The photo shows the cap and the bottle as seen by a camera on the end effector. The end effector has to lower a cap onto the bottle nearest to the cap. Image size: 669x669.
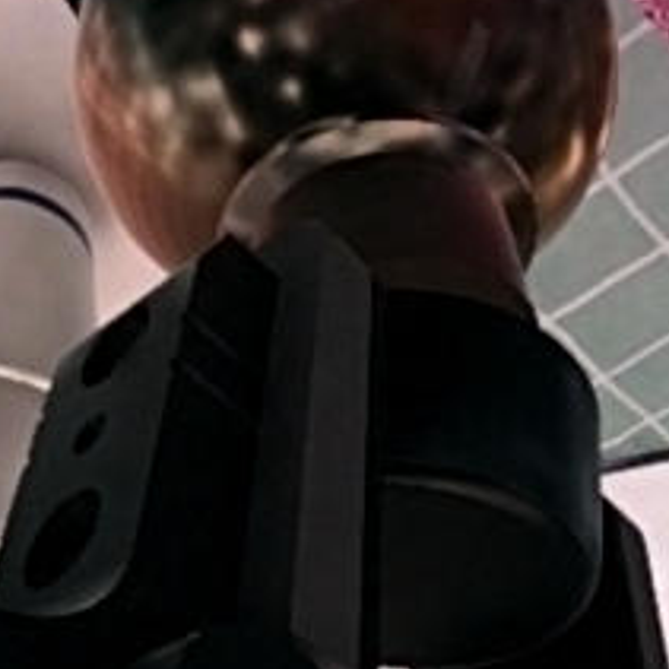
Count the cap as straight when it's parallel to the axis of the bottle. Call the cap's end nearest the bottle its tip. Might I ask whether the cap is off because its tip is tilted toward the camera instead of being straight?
No

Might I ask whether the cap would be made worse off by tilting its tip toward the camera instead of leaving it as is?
No

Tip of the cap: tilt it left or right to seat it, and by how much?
Left by 13°

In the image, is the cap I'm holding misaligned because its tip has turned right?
Yes

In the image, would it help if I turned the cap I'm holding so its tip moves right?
No
